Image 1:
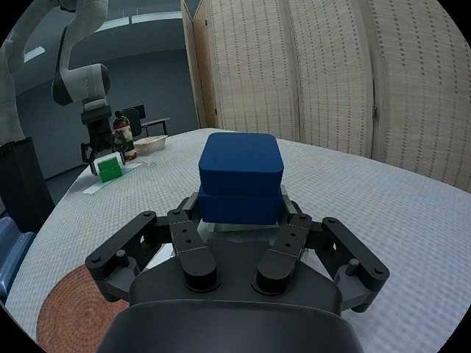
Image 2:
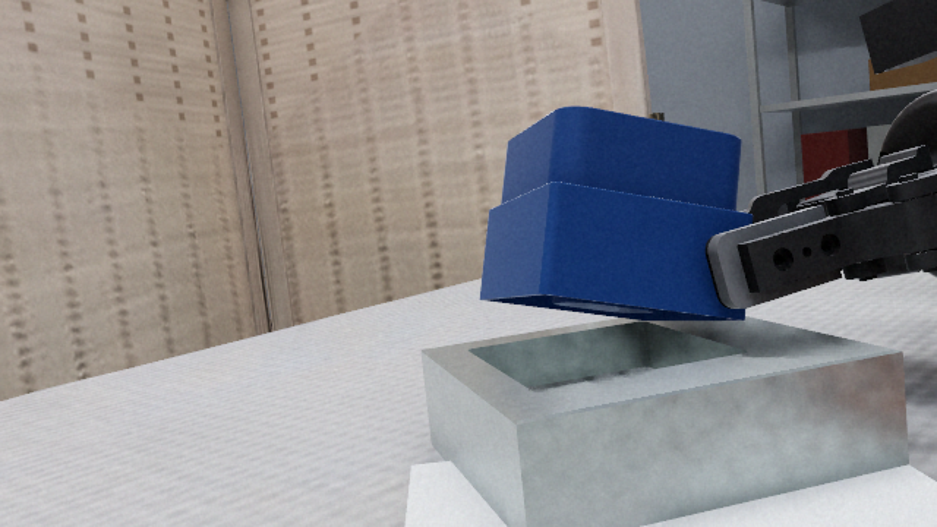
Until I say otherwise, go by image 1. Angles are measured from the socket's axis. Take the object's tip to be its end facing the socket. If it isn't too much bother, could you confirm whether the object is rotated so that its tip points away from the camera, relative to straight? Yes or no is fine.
Yes

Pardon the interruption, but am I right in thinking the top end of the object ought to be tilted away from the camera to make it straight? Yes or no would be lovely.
Yes

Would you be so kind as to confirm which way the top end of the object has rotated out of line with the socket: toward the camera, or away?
Toward

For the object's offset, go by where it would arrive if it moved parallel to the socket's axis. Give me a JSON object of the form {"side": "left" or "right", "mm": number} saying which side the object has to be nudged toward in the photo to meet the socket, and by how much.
{"side": "right", "mm": 3.9}

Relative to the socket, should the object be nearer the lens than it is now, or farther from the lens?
Farther

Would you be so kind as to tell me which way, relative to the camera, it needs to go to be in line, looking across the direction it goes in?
Away from the camera

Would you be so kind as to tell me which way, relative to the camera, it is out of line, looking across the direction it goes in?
Toward the camera

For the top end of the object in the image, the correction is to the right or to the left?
left

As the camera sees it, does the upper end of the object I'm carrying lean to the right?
Yes
